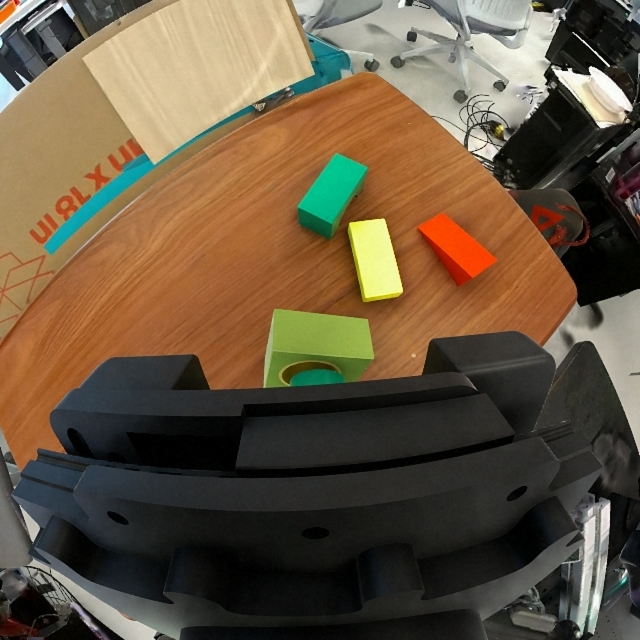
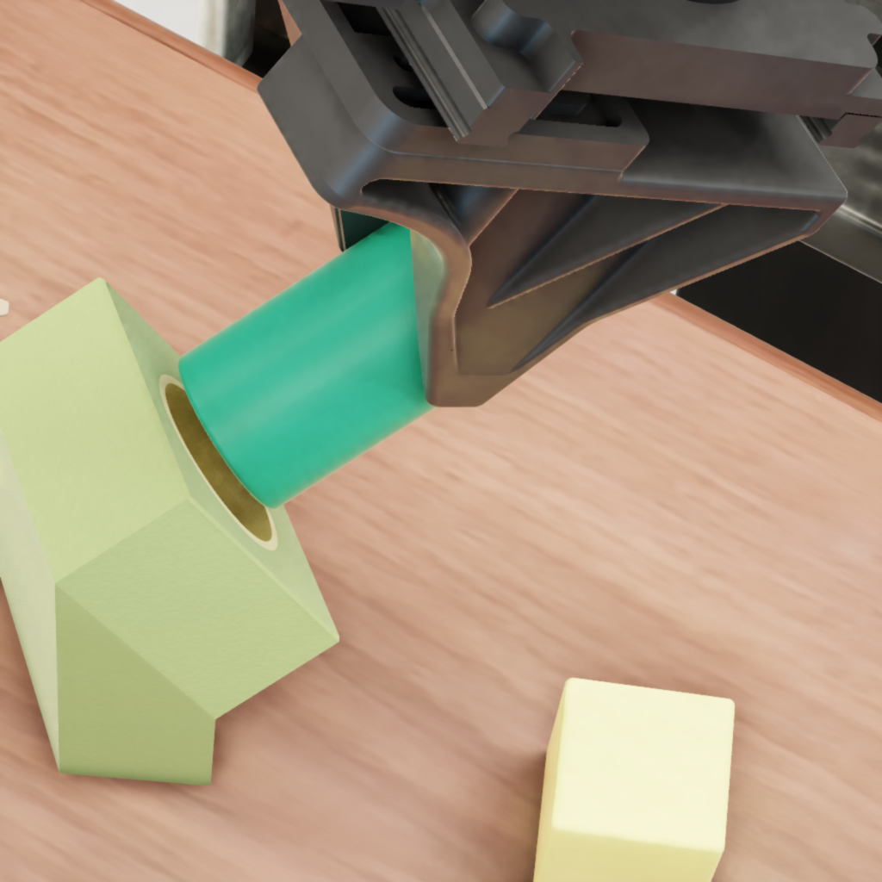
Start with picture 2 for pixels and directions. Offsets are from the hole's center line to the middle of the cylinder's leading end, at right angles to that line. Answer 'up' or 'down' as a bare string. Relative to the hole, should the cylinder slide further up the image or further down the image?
down
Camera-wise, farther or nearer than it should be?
Farther
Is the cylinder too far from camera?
Yes
